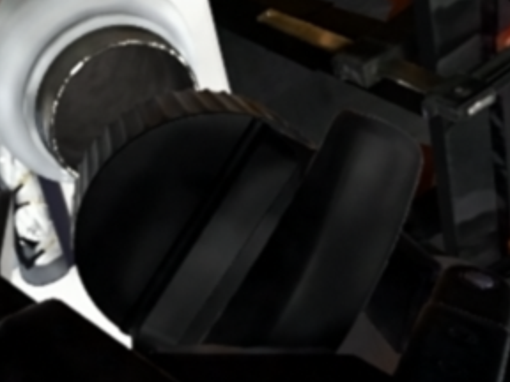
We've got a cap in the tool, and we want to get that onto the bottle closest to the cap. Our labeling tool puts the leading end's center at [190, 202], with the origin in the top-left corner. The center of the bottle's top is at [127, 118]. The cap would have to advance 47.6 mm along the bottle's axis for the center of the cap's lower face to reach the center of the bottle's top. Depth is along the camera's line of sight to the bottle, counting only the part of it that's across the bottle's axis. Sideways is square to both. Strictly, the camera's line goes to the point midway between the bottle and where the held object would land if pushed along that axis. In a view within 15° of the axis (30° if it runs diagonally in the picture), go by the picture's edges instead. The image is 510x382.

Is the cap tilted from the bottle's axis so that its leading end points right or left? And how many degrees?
8° right
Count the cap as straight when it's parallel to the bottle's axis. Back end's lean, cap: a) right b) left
b
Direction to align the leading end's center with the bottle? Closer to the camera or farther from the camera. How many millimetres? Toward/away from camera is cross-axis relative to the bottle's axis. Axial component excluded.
5 mm closer
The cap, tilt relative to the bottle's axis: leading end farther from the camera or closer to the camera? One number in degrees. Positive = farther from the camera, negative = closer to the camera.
15
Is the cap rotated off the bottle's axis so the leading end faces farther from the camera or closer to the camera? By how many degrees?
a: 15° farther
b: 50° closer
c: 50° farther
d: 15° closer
a
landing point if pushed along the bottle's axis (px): [128, 133]
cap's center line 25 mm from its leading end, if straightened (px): [236, 253]
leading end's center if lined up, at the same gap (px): [189, 184]
